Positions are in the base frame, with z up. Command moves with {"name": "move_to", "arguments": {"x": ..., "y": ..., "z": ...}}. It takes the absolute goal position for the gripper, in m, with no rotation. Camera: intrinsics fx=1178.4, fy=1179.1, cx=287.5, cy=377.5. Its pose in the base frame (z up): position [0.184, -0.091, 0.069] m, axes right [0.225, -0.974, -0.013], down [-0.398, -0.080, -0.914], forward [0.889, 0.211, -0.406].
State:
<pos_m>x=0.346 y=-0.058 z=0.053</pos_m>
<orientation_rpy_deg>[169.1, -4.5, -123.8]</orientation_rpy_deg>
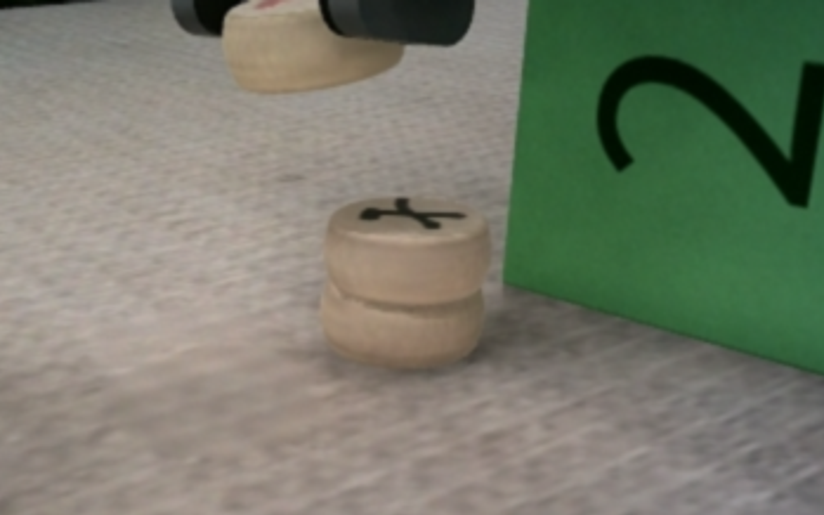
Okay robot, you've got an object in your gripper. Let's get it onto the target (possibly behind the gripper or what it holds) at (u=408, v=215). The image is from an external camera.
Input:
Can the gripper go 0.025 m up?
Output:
{"name": "move_to", "arguments": {"x": 0.346, "y": -0.058, "z": 0.078}}
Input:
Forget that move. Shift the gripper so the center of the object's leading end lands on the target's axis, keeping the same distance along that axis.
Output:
{"name": "move_to", "arguments": {"x": 0.351, "y": -0.070, "z": 0.053}}
